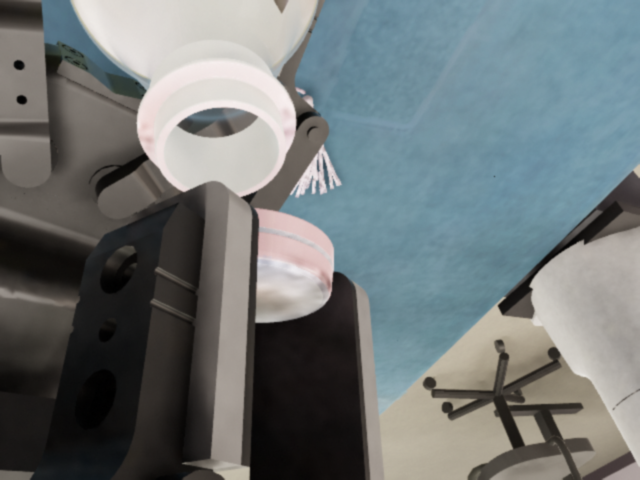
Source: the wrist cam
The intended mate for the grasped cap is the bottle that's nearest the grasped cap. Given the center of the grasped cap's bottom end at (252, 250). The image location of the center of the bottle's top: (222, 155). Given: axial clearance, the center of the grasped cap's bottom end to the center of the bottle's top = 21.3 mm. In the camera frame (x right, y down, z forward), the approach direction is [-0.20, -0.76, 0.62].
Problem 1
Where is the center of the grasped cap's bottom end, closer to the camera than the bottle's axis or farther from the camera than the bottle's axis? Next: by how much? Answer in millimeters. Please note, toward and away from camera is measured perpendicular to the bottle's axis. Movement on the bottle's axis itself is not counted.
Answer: farther, 4 mm

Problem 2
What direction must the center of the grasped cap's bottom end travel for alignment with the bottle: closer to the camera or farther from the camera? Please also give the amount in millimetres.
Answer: closer, 4 mm

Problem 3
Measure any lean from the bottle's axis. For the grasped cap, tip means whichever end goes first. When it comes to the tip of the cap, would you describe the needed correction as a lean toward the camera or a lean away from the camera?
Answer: Away

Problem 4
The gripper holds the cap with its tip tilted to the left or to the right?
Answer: The tip is tilted to the right.

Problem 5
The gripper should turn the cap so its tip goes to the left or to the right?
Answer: So the tip goes to the left.
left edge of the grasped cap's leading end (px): (170, 247)
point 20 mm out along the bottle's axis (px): (234, 233)
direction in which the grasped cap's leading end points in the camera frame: [0.02, -0.87, 0.49]
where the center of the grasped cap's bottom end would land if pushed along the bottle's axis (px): (238, 167)
